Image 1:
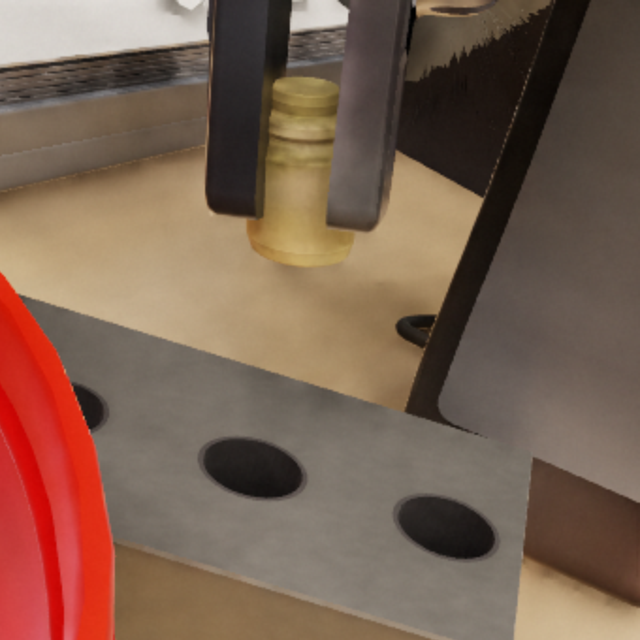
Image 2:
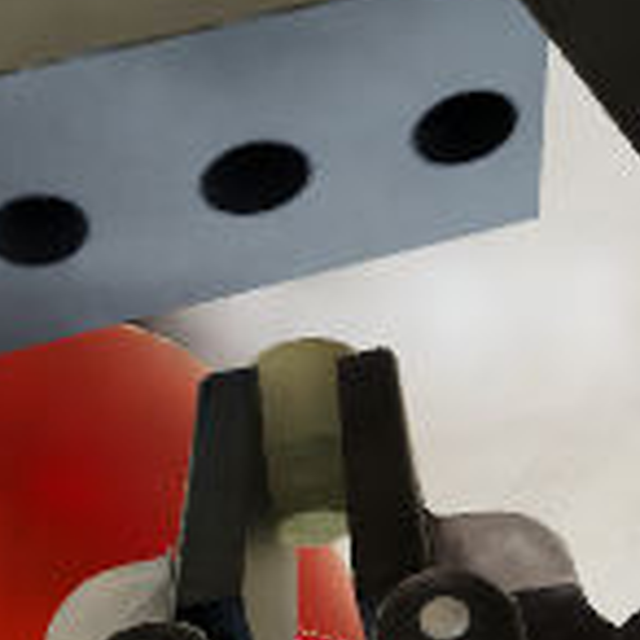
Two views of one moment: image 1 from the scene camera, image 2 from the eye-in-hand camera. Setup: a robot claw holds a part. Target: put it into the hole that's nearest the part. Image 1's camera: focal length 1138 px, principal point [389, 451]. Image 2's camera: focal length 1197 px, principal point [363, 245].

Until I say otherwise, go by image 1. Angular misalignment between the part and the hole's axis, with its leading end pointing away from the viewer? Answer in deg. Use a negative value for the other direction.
-3.3
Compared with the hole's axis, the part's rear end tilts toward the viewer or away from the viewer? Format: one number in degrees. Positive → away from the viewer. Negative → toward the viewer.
3.3
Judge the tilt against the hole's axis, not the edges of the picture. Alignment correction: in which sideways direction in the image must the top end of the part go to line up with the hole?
Right
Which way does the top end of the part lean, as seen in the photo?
Left
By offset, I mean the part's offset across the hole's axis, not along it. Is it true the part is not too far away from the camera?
No
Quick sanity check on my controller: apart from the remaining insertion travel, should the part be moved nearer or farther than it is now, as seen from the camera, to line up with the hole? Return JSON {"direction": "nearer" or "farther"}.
{"direction": "nearer"}
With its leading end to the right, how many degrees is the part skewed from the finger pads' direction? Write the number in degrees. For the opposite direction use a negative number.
1.0
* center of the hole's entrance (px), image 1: [253, 467]
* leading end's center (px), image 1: [300, 249]
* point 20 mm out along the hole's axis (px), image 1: [278, 358]
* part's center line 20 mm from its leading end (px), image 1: [306, 101]
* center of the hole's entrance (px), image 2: [256, 179]
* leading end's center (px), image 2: [305, 365]
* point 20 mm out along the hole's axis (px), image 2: [287, 284]
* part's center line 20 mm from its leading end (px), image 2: [315, 514]
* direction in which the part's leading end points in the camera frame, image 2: [-0.08, -0.72, 0.69]
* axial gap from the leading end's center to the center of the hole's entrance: 35.6 mm
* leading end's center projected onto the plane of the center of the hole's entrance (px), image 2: [246, 164]
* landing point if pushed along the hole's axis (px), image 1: [253, 453]
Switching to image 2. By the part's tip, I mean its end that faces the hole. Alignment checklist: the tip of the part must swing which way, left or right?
left
